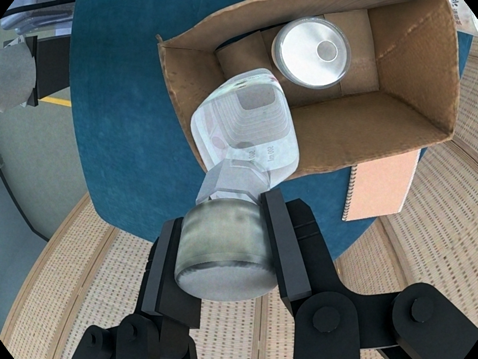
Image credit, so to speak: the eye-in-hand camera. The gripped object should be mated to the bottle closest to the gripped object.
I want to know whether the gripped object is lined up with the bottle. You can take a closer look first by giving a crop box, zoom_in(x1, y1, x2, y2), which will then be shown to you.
zoom_in(160, 140, 340, 320)
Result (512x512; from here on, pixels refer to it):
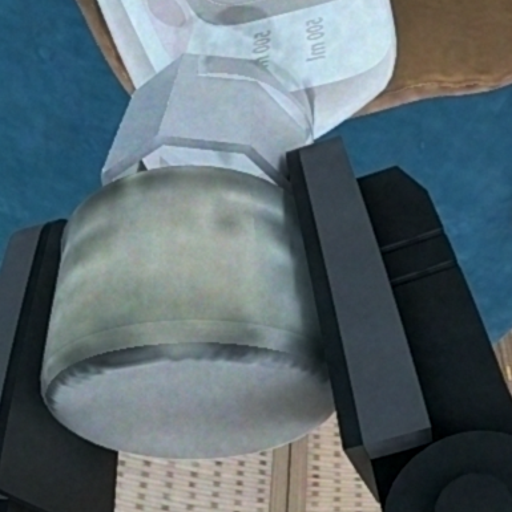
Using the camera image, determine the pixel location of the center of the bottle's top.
(200, 215)
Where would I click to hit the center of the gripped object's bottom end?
(191, 260)
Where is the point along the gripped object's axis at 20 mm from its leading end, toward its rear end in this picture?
(194, 407)
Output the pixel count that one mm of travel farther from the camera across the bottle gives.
5.4
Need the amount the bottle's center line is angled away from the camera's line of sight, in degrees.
48 deg
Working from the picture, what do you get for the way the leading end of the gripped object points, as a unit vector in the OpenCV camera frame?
[-0.05, -0.59, 0.80]
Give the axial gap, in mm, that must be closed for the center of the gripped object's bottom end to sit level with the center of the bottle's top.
3.7 mm
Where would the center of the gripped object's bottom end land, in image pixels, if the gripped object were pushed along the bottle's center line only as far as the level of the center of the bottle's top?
(195, 238)
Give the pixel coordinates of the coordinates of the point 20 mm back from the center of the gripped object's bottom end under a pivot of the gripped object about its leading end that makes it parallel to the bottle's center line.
(165, 406)
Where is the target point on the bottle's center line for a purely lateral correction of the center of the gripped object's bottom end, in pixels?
(196, 238)
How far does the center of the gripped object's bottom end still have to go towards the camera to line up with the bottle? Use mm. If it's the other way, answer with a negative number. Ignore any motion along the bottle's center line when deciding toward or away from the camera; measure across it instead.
+4.4
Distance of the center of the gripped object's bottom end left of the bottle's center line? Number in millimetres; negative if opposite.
+0.1
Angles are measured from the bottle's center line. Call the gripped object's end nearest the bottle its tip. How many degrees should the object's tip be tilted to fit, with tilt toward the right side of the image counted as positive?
8°
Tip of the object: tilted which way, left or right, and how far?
8° to the left
